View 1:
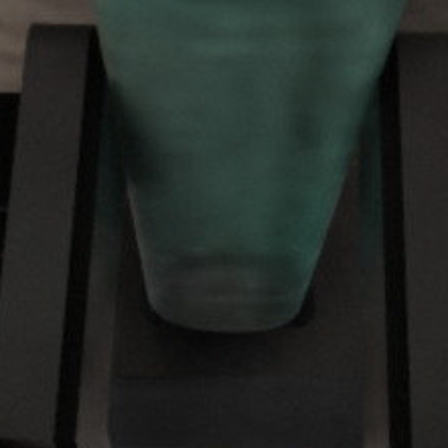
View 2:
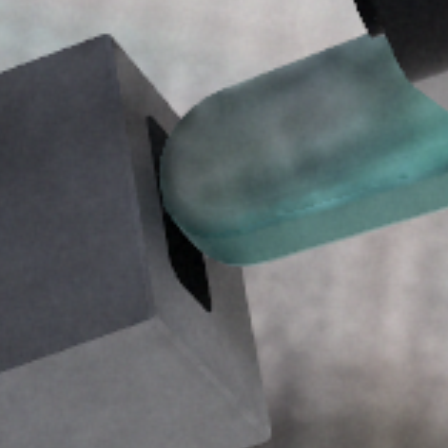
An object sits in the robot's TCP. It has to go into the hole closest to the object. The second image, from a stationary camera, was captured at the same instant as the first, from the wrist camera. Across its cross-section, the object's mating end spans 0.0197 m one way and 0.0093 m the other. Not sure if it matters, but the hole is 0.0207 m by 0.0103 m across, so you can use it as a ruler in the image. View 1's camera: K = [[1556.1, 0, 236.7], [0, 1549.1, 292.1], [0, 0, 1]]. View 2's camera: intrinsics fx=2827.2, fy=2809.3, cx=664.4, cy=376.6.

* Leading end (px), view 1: (226, 299)
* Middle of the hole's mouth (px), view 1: (228, 286)
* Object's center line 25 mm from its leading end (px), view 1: (231, 220)
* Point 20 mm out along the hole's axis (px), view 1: (230, 224)
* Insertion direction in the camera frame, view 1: [-0.01, 0.34, 0.94]
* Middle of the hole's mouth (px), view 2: (179, 213)
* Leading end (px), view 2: (172, 202)
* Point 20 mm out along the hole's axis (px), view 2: (360, 147)
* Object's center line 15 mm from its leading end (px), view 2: (309, 155)
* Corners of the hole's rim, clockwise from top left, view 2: (144, 107), (186, 156), (214, 320), (171, 273)
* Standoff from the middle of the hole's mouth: 0.1 mm
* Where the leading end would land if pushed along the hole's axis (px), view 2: (171, 203)
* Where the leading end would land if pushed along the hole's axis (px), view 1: (226, 300)
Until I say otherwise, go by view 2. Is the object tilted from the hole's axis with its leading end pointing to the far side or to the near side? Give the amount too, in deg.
0°
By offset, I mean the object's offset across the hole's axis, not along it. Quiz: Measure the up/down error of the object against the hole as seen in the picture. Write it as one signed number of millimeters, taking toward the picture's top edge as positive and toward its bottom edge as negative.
+1.2 mm
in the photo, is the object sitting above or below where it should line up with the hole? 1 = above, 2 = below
1
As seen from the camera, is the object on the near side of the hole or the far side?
near
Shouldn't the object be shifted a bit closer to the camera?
No
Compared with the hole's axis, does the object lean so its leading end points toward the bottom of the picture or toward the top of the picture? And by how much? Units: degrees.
1° up
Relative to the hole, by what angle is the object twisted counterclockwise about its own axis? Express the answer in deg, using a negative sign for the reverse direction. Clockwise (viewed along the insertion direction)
-1
